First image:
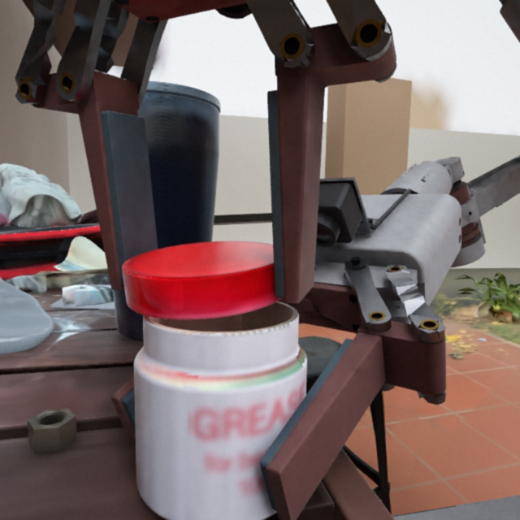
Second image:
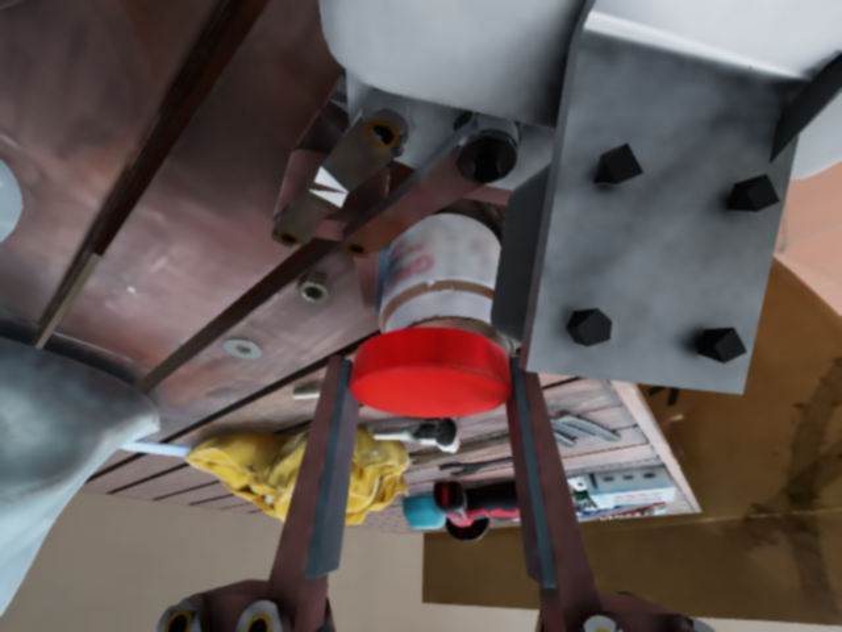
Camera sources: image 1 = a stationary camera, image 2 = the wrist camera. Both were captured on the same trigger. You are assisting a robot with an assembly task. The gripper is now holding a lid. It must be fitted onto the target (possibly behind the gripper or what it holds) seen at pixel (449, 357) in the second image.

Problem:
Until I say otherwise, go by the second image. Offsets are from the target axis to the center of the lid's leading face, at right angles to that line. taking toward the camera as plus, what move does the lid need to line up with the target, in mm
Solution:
-4.7 mm
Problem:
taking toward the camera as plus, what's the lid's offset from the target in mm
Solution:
+4.7 mm
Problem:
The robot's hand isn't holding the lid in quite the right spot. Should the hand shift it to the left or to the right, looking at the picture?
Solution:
It should shift it to the right.
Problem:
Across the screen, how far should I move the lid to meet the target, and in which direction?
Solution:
7.1 mm to the right
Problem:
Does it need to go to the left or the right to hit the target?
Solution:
right
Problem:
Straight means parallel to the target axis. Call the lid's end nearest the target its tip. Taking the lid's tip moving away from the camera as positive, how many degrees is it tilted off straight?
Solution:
-7°
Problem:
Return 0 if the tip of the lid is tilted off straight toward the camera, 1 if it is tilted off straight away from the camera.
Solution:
0
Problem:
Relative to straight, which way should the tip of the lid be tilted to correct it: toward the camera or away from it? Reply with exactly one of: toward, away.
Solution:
away
